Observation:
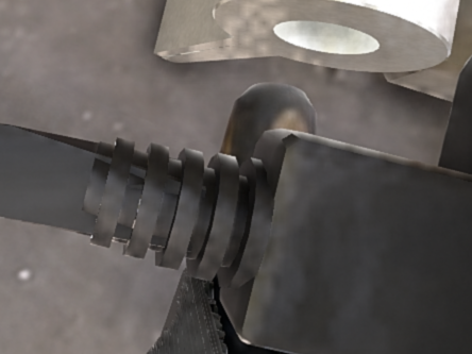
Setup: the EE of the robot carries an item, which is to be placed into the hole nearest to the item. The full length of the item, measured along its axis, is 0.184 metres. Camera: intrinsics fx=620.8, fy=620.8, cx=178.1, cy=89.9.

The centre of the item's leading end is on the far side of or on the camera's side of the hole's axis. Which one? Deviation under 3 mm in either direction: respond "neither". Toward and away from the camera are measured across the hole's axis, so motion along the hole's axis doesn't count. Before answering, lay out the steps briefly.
Leading end at (278, 90), hole at (325, 38)
Gap along the axis ≈ 14.9 mm
Pushed straight in, it lands at (289, 36)
Its miss has a component of 4.2 px away from the camera
Scale that way ≈ 1.09 px/mm
Offset = 4.2 / 1.09 = 3.9 mm
=> Far side
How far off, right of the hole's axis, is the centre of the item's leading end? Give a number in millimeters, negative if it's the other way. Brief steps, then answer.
Leading end at (278, 90), hole at (325, 38)
Gap along the axis ≈ 14.9 mm
Pushed straight in, it lands at (289, 36)
Its miss has a component of 35.2 px left
Scale that way ≈ 3.95 px/mm
Offset = 35.2 / 3.95 = 8.9 mm
=> -8.9
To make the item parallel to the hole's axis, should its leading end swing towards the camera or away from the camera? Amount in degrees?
Towards, 14°
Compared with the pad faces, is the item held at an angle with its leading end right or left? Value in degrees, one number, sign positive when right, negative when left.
0
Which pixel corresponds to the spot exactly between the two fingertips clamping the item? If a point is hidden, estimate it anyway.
(235, 296)
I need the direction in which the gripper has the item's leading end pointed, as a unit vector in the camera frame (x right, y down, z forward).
[0.21, -0.90, 0.39]
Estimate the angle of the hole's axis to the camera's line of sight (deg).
74°
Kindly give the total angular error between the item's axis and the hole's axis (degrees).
14°
